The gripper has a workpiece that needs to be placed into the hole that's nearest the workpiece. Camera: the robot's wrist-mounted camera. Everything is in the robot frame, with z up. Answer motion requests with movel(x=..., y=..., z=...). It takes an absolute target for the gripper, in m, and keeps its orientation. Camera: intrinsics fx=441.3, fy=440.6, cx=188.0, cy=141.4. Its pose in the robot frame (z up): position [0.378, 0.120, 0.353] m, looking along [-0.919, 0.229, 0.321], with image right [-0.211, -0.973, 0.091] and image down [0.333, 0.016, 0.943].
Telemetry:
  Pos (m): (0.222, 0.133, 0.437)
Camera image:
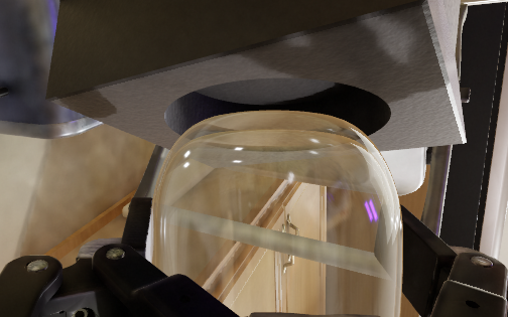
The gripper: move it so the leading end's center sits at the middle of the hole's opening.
movel(x=0.209, y=0.133, z=0.441)
